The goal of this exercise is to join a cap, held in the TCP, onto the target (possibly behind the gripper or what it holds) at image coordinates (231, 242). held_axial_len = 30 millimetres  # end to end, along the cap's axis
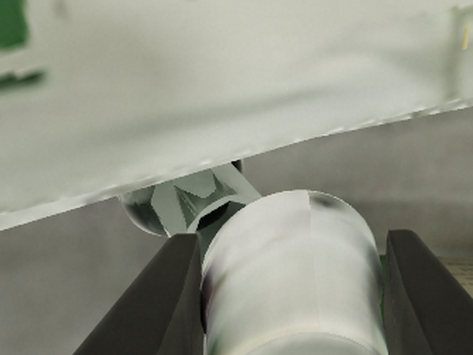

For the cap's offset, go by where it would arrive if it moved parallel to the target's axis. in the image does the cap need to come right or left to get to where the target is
right
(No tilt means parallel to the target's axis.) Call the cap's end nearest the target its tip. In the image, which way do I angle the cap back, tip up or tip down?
Tip down
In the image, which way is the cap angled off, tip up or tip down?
Tip up
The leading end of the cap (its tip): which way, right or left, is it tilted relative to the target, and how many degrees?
Right, 17.2°
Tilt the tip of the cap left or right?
Left
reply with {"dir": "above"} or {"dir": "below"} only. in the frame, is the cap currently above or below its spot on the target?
{"dir": "above"}
